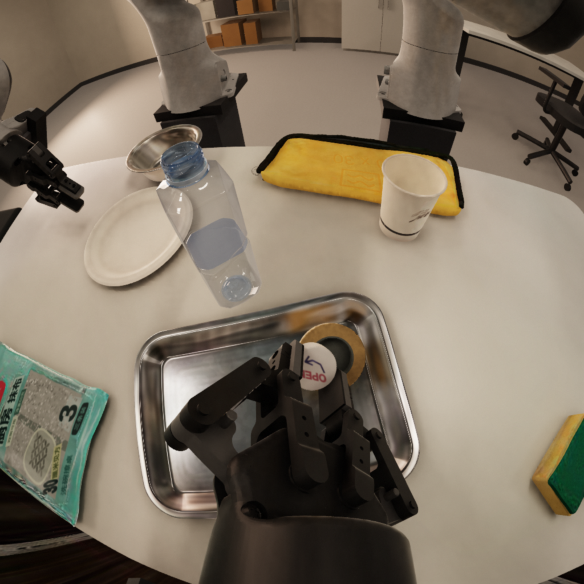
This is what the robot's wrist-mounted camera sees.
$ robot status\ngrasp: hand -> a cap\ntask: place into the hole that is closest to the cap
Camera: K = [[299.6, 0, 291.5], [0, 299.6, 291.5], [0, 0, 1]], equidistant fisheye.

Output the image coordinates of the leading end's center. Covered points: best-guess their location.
(309, 364)

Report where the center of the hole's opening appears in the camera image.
(331, 358)

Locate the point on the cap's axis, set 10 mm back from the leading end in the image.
(313, 368)

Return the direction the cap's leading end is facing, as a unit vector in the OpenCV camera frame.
[-0.21, -0.05, 0.98]

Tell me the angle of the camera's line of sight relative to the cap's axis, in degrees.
23°

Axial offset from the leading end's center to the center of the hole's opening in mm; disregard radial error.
Can't tell exactly when looking along the axis: roughly 29 to 55 mm. A side view would help.

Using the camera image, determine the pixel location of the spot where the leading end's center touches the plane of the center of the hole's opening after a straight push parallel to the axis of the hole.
(308, 356)

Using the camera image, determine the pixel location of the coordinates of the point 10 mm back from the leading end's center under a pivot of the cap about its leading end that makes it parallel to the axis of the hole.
(310, 367)

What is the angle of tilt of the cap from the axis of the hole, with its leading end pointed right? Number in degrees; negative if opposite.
-13

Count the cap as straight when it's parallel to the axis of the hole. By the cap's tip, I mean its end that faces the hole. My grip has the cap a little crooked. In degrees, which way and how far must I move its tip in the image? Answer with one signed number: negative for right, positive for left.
-13°

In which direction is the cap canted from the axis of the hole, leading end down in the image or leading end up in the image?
up

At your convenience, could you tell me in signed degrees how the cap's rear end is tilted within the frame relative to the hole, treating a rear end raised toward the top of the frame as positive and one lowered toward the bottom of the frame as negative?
-6°

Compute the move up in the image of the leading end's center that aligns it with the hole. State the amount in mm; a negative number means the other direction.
-1.5
